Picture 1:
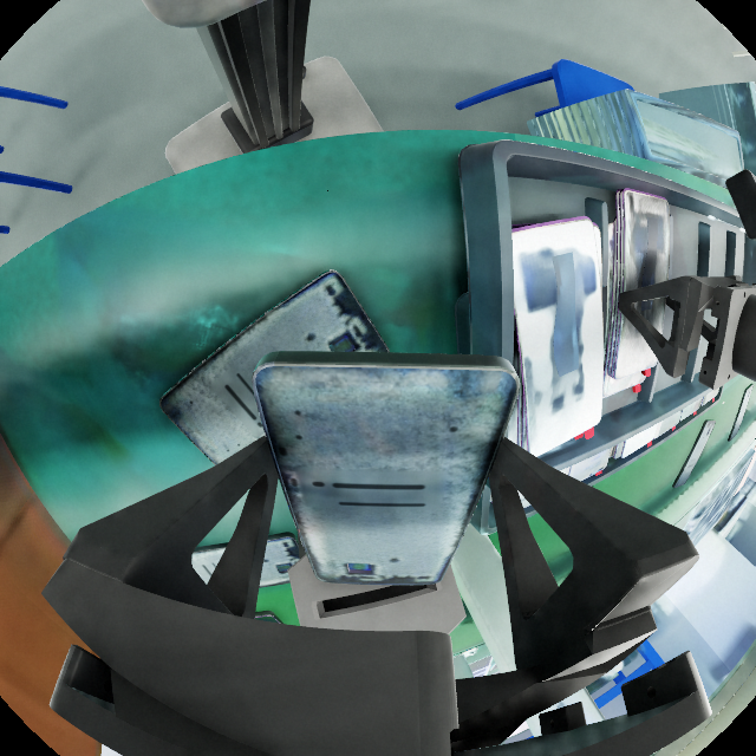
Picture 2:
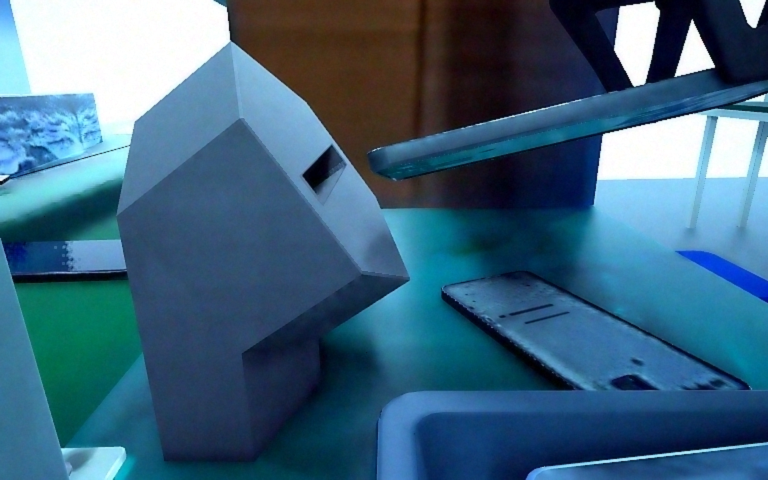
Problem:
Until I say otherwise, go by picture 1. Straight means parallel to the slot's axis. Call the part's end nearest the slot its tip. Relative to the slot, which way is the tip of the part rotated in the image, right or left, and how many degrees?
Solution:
Right, 2 degrees

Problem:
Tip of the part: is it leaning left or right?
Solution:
Right.

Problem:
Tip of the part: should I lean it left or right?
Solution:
Left.

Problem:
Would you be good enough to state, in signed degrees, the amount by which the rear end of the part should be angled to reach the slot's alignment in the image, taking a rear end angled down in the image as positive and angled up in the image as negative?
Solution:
+22°

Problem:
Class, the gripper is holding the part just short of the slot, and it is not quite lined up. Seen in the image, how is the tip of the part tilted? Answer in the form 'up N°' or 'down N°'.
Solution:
down 22°

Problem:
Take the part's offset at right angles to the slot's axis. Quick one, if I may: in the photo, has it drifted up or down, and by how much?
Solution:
Up, 13.6 mm

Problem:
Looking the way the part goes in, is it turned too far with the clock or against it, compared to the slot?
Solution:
With it

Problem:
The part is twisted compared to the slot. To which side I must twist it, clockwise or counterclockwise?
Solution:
Counterclockwise

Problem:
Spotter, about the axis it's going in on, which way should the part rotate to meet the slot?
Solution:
Counterclockwise
